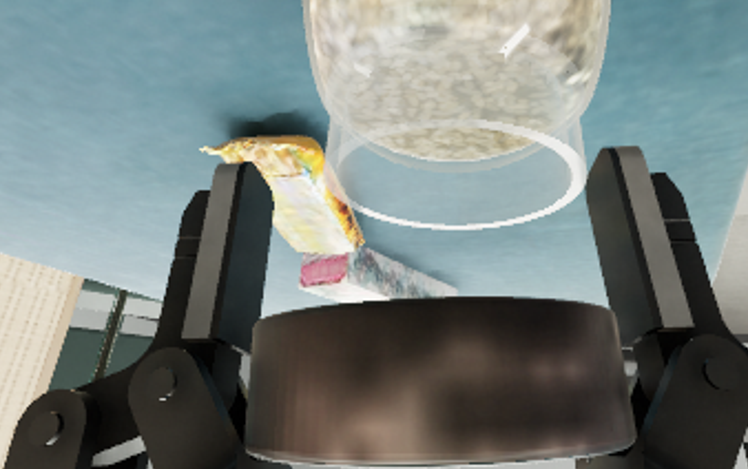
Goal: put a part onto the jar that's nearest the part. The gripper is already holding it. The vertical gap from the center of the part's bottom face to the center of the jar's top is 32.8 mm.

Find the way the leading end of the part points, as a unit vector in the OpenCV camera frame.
[-0.03, -0.90, 0.43]
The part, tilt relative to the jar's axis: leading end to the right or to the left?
left
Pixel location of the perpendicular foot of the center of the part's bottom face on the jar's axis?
(452, 332)
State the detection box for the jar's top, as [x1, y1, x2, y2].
[322, 118, 587, 229]
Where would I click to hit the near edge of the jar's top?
(454, 117)
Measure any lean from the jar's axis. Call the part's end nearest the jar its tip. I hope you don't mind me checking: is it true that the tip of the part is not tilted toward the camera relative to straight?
No
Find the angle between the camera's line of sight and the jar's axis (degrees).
65.8°
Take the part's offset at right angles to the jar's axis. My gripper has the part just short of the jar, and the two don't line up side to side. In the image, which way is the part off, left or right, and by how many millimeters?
Left, 3.9 mm
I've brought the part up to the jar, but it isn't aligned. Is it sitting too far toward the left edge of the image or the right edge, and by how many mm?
The left edge, 3.9 mm
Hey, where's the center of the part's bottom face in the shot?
(432, 323)
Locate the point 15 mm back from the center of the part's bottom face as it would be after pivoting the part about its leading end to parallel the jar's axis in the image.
(430, 412)
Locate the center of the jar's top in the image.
(452, 185)
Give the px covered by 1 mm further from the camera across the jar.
1.7
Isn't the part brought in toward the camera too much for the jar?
Yes
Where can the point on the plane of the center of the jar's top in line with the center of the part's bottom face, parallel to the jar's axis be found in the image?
(435, 168)
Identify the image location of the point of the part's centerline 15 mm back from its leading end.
(436, 412)
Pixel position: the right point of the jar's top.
(584, 187)
